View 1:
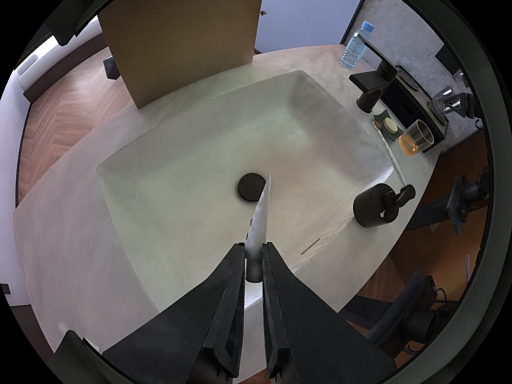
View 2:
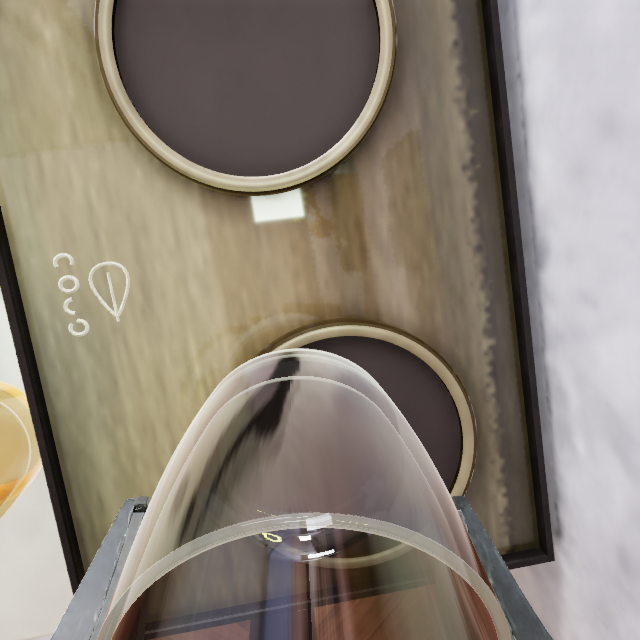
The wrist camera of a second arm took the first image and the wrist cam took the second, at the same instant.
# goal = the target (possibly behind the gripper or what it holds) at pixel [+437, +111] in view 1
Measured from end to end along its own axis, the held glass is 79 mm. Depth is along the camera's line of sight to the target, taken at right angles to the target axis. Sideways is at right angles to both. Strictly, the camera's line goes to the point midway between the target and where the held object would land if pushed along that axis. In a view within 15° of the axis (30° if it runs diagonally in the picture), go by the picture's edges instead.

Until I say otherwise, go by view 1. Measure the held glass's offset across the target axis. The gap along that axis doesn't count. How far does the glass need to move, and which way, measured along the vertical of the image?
12.7 mm toward the bottom

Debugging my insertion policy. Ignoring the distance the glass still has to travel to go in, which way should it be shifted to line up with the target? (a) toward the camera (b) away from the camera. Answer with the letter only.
b

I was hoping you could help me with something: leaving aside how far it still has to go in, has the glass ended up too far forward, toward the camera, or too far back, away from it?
forward

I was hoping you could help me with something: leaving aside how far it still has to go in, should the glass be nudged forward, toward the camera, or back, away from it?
back

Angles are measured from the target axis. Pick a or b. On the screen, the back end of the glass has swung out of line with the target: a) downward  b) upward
a

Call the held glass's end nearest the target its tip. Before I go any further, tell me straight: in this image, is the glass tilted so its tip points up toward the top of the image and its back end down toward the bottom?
Yes
